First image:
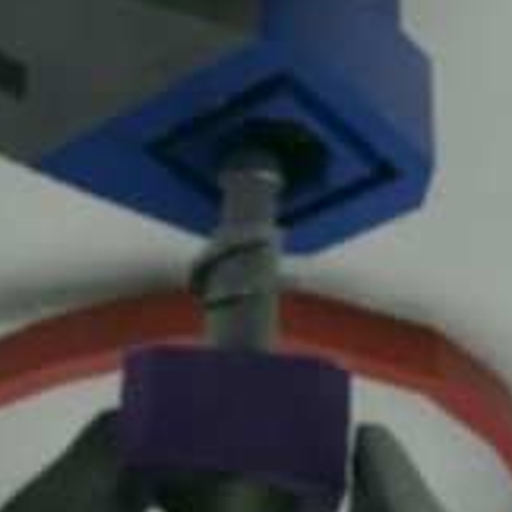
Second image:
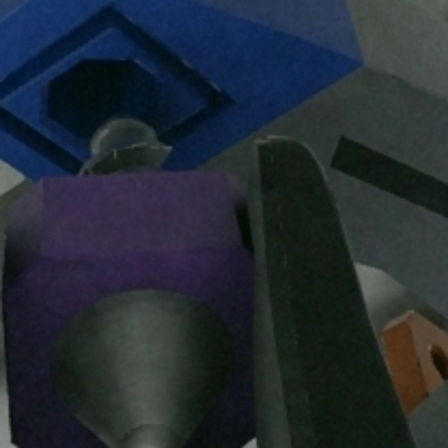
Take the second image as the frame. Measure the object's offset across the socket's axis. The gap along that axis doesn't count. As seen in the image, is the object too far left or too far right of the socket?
Too far right

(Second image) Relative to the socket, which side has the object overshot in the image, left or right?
Right

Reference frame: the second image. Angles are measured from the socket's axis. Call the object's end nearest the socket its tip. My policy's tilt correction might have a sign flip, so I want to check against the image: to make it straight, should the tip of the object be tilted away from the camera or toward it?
The tip should be tilted toward the camera.

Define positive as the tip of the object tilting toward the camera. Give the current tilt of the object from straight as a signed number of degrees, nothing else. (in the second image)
-17.1

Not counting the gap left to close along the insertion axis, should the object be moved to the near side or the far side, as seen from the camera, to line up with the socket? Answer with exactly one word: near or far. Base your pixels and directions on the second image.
near

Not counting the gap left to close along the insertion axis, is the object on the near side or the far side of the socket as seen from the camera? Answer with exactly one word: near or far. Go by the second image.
far
